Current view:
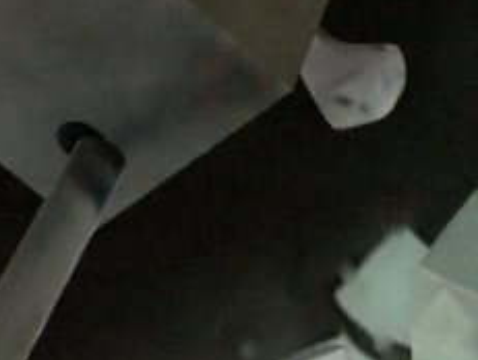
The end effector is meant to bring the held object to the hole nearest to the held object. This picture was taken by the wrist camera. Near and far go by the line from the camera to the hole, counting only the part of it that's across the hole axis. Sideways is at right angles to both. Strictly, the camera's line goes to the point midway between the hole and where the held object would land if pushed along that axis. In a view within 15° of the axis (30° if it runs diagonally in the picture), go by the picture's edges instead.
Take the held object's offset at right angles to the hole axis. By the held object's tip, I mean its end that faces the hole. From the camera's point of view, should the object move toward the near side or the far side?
Toward the far side.
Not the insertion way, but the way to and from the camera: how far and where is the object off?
5 mm too close to the camera
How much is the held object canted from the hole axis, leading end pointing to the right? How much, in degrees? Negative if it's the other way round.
0
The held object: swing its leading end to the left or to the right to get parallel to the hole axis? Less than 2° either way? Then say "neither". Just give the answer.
neither
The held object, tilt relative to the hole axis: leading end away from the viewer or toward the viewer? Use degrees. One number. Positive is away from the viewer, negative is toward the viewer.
-7
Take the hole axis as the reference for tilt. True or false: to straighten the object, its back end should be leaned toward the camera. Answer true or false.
true
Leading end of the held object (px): [106, 146]
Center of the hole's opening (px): [82, 142]
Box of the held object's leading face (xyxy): [84, 130, 128, 162]
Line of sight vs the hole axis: 50°
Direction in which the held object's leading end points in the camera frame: [0.38, -0.66, 0.64]
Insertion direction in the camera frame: [0.34, -0.58, 0.74]
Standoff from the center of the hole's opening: 0.002 m
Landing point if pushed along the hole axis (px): [111, 137]
